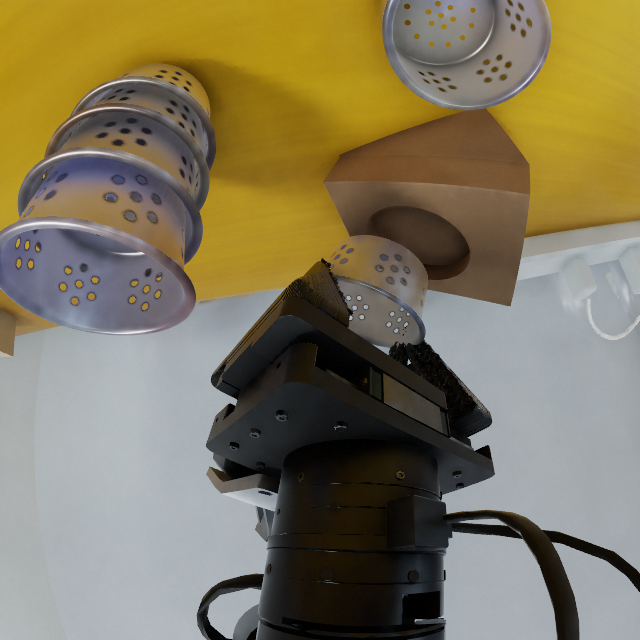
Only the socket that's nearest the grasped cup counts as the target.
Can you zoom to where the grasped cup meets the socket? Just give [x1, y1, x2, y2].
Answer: [250, 110, 520, 380]
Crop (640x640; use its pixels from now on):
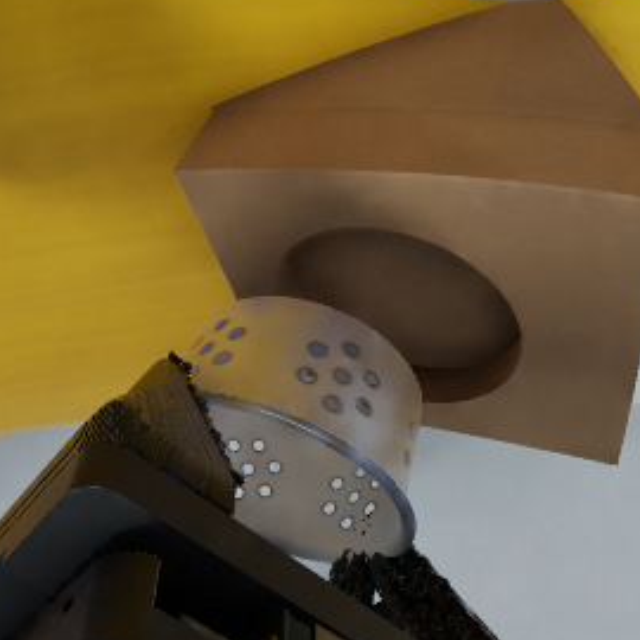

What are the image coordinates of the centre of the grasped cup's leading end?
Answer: [311, 372]

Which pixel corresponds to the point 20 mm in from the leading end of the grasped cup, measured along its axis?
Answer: [285, 436]

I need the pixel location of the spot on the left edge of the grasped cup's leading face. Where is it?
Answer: [204, 332]

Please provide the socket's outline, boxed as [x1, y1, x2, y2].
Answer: [272, 227, 521, 402]

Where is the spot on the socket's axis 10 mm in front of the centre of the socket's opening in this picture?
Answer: [383, 354]

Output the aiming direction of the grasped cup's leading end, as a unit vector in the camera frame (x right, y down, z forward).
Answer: [0.40, -0.85, 0.34]

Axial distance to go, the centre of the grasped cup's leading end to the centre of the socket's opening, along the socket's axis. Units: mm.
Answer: 16.3 mm

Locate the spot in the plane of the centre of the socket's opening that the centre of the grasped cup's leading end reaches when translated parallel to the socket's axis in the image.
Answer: [331, 325]

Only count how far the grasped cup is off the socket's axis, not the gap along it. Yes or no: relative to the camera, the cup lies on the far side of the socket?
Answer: Yes

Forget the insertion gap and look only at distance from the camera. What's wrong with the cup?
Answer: Too far from the camera.

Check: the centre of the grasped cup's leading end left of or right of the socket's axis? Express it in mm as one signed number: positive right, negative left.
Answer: -15.3

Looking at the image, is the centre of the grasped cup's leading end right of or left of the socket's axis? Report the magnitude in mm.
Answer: 15.3 mm left

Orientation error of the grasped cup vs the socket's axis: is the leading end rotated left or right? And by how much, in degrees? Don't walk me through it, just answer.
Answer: 1° left

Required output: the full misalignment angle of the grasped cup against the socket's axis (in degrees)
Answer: 2
